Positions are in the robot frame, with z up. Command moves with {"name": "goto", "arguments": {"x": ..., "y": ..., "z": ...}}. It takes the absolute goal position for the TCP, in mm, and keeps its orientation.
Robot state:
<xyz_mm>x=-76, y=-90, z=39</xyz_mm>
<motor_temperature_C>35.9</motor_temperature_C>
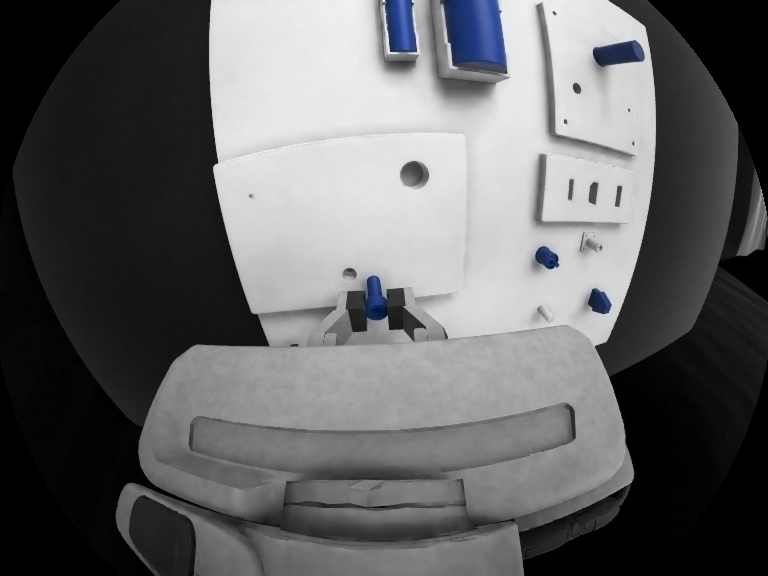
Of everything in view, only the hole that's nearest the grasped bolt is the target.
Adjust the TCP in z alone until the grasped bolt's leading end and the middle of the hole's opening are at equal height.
{"name": "goto", "arguments": {"x": -76, "y": -90, "z": 34}}
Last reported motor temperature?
35.9 C
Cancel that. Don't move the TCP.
{"name": "goto", "arguments": {"x": -76, "y": -90, "z": 39}}
